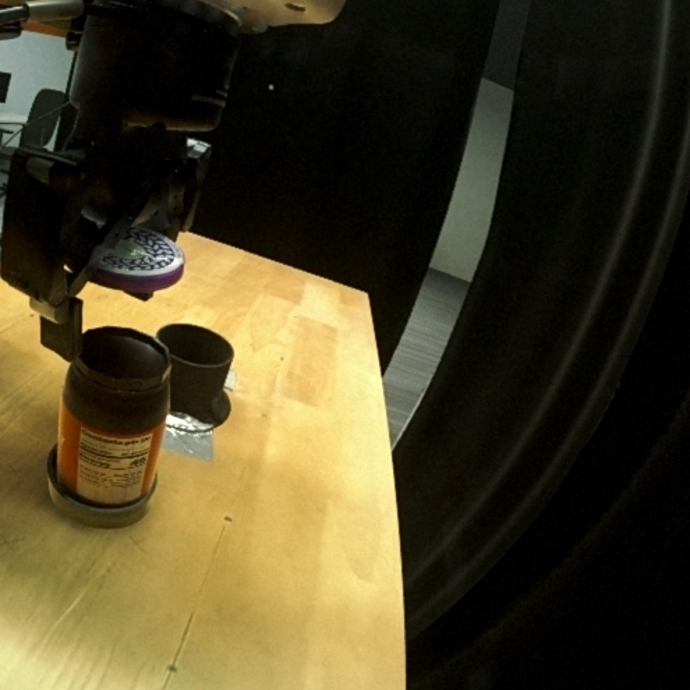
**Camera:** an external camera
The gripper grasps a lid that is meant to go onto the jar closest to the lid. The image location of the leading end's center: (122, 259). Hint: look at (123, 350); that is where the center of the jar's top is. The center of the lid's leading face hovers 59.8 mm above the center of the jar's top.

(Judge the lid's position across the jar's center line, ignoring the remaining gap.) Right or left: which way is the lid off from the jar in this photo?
It's off to the left.
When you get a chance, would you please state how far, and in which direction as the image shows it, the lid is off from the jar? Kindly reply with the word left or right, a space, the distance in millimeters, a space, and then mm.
left 9.8 mm
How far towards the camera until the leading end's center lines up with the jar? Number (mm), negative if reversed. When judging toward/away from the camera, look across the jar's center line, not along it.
-6.8
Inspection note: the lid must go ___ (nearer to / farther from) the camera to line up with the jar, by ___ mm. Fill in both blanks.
Farther from, 6.8 mm
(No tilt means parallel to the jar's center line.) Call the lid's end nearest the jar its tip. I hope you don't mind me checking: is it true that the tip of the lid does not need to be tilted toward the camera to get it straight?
No
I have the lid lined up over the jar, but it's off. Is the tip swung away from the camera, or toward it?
Away from the camera.
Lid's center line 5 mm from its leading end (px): (123, 250)
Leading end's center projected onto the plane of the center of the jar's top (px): (106, 353)
